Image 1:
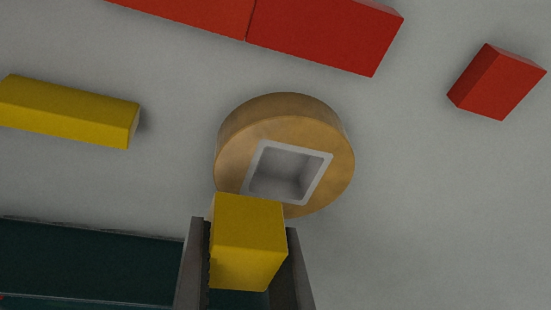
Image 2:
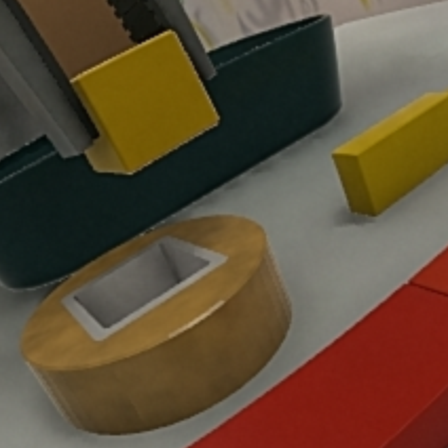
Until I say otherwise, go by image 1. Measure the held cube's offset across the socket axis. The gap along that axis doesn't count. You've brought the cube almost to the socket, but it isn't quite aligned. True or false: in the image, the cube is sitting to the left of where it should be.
True

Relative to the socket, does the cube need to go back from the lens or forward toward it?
Back from the lens, 4 mm.

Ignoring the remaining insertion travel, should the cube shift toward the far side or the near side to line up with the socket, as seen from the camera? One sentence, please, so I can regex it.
It should shift toward the far side.

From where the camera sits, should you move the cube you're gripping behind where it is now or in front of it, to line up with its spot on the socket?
Behind
